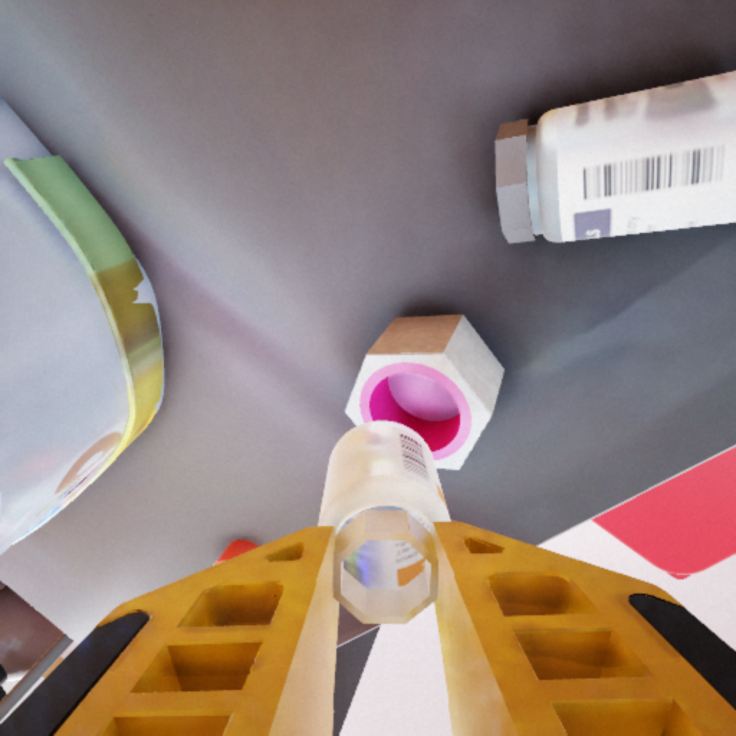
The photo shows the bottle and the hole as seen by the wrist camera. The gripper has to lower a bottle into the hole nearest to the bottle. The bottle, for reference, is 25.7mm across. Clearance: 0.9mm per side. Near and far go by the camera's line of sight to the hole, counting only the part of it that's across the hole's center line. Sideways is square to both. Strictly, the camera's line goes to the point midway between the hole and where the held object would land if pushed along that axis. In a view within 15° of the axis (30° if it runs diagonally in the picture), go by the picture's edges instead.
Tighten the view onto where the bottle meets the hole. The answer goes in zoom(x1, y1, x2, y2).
zoom(200, 250, 580, 630)
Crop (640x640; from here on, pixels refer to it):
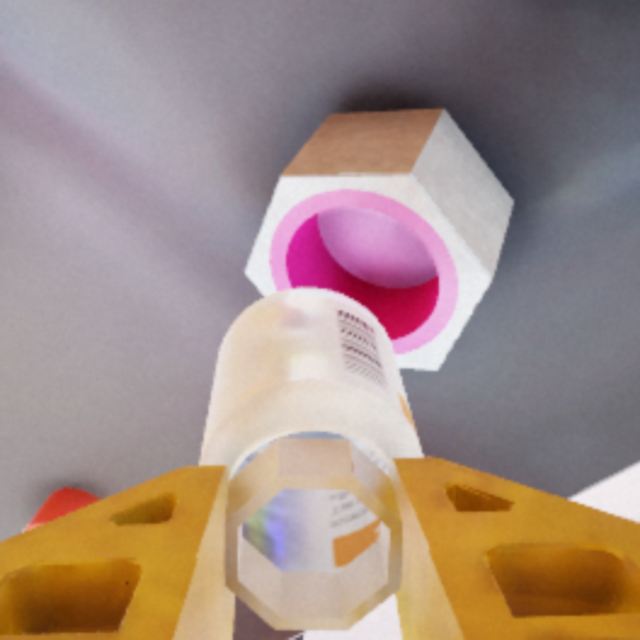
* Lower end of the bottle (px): (306, 367)
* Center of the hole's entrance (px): (360, 276)
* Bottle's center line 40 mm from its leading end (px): (314, 543)
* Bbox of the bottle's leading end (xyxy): [217, 284, 394, 446]
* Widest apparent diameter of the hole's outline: 160 px
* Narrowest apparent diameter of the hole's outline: 127 px
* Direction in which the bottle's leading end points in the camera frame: [0.00, -0.25, 0.97]
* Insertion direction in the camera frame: [0.34, -0.45, 0.82]
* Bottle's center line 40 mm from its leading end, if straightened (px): (185, 596)
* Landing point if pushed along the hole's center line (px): (360, 263)
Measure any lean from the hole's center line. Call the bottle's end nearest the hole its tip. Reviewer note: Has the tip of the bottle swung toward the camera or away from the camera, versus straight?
The tip has swung 21° away from the camera.
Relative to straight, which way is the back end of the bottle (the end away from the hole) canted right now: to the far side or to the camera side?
Camera side
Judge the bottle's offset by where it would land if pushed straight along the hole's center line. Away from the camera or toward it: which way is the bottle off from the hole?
toward
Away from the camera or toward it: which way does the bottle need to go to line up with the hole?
away
